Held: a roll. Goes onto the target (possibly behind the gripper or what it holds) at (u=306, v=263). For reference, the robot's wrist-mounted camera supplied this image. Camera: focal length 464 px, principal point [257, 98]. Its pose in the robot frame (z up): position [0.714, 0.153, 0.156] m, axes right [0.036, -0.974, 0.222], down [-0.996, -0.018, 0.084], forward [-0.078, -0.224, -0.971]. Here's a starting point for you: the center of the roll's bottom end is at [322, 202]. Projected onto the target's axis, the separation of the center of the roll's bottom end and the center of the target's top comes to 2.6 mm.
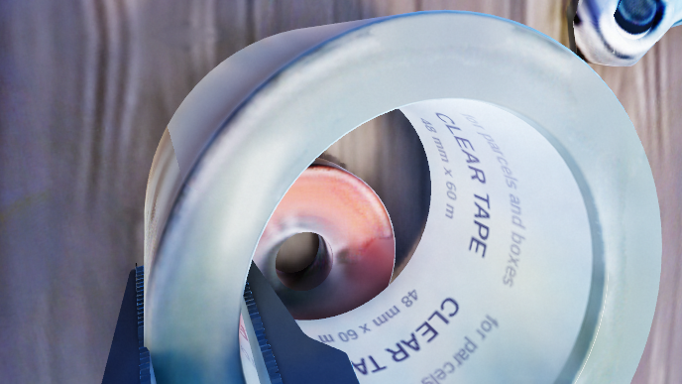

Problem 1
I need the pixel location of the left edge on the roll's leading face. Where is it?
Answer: [143, 216]

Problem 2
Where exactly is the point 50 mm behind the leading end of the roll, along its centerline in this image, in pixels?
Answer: [403, 271]

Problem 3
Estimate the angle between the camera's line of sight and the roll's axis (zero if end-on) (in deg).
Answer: 28°

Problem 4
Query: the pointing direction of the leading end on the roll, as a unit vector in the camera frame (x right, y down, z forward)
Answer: [-0.23, -0.10, 0.97]

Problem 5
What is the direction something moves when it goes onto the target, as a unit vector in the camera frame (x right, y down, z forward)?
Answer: [-0.22, -0.08, 0.97]

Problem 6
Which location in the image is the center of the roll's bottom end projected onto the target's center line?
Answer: [308, 266]

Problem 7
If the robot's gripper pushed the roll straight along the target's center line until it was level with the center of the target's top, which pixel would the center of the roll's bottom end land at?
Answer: [320, 200]

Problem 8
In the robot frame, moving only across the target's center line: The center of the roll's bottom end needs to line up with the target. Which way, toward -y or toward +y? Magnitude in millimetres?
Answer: +y, 3.9 mm

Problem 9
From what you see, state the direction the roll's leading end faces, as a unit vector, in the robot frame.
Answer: [0.01, 0.01, -1.00]

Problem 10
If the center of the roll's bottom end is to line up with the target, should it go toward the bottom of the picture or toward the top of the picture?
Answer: Down

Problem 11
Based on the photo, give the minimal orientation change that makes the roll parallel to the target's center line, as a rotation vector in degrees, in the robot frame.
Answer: [-1, 1, 0]

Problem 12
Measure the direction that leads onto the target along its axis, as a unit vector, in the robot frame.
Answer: [0.00, 0.00, -1.00]
